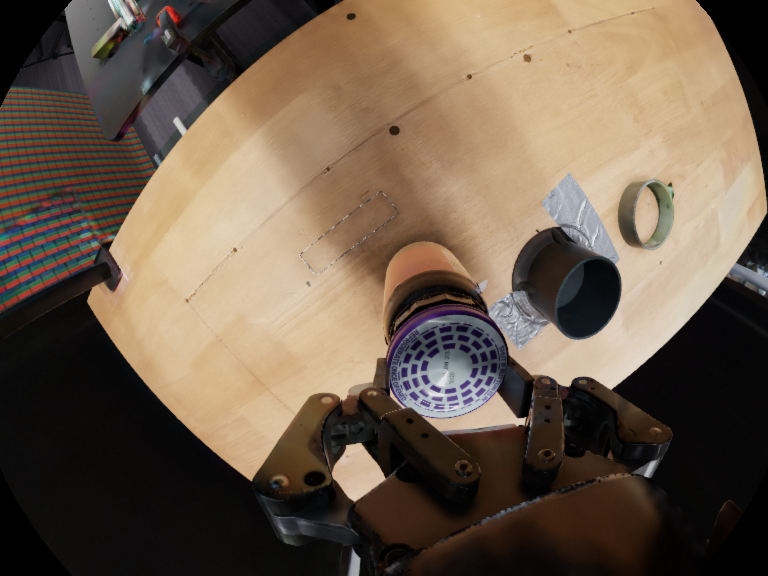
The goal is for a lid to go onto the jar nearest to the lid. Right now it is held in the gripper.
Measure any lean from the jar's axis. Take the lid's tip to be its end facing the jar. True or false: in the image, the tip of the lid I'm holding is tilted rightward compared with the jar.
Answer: False

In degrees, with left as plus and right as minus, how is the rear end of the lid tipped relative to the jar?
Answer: -3°

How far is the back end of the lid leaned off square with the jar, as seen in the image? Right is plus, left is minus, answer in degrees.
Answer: 3°

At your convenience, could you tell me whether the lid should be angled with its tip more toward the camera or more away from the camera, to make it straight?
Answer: Toward

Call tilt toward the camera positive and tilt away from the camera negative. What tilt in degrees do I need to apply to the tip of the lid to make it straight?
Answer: +5°

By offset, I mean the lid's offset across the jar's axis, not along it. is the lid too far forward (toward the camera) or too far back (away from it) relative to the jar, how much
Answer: too far back, 4 mm

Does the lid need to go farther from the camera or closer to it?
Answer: Closer to the camera, by 4 mm.

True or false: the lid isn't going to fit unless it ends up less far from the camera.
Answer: True
